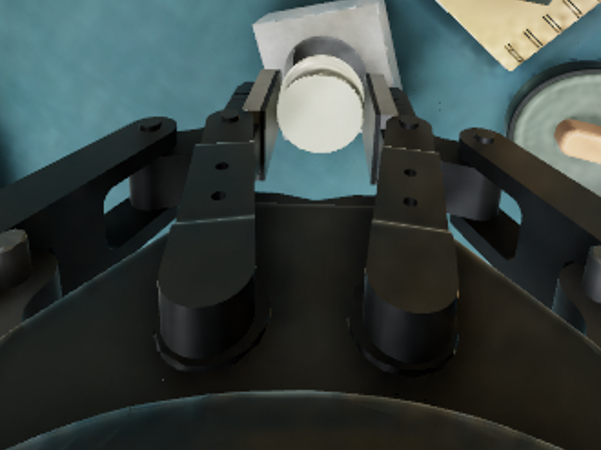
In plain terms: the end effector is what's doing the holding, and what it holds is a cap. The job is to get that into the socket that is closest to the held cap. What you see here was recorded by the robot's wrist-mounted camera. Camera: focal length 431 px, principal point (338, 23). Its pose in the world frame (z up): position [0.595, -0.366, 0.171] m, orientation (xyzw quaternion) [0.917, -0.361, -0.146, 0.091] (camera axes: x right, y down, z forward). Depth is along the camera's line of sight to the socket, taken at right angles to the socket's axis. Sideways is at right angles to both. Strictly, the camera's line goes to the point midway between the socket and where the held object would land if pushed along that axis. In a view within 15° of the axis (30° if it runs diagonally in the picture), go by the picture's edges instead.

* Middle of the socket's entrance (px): (325, 76)
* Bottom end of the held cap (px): (321, 92)
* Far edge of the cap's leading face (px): (304, 124)
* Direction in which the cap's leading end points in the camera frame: [-0.02, -0.25, 0.97]
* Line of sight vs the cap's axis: 23°
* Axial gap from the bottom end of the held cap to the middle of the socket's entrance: 6.1 mm
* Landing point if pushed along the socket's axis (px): (325, 85)
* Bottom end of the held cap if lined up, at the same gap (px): (321, 82)
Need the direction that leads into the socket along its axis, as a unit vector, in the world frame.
[0.00, 0.00, -1.00]
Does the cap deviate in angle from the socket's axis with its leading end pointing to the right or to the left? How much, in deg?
Left, 10°
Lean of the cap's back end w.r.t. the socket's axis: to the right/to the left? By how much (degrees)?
Right, 10°
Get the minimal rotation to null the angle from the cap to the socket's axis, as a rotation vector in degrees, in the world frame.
[-8, -10, 0]
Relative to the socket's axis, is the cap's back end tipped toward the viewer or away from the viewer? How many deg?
Toward, 8°
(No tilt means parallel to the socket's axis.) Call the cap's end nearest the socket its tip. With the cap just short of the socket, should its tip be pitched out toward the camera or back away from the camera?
Out toward the camera
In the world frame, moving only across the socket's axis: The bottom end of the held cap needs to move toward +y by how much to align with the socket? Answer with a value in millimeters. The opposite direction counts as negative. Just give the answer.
+2.9
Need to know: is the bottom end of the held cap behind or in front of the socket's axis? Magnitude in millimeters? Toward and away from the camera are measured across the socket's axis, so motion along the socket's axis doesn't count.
Behind, 3.4 mm
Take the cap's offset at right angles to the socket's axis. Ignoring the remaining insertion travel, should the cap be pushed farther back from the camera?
No.
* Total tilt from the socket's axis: 13°
